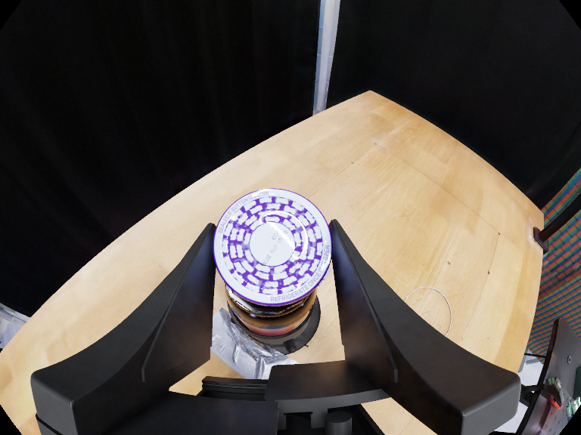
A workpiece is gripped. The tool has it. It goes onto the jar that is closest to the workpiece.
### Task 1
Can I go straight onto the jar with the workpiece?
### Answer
Not yet. Tilt the workpiece's upper end 15° away from the camera, pivoting on its lower end. Shift the workpiece 3.8 mm left and 3.0 mm towards the camera. Then push it straight on.
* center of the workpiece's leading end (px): [272, 246]
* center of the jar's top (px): [268, 265]
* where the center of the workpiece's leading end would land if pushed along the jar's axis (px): [273, 261]
